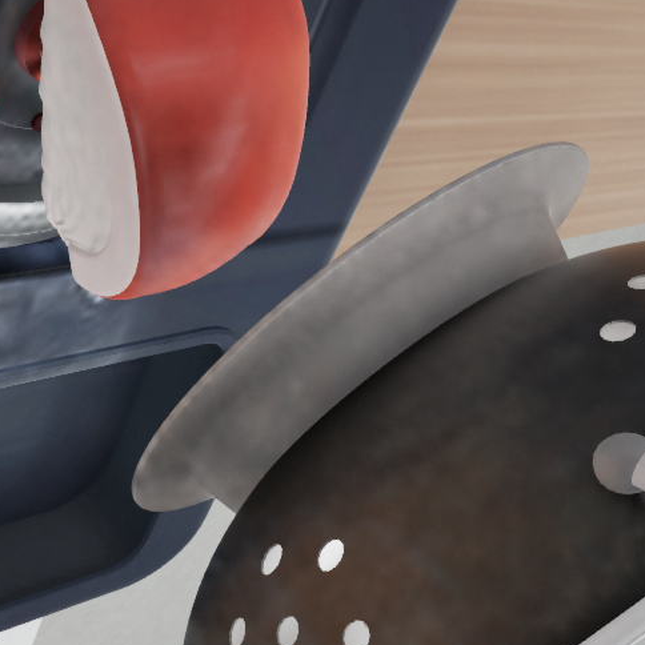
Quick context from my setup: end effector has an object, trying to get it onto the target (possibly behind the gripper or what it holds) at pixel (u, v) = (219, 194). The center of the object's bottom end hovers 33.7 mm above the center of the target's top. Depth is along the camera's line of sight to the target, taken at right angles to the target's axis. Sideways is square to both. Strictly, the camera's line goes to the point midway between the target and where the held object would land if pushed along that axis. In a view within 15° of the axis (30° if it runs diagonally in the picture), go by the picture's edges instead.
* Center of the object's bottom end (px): [359, 338]
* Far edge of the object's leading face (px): [400, 374]
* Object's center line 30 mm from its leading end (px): [530, 559]
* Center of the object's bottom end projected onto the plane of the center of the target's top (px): [189, 160]
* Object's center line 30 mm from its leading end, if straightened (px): [547, 535]

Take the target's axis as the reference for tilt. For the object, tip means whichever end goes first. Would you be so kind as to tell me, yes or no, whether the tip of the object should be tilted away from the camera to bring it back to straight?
Yes

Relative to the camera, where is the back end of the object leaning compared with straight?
Away from the camera

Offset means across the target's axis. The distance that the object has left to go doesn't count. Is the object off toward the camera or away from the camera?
toward the camera

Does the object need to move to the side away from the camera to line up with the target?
Yes
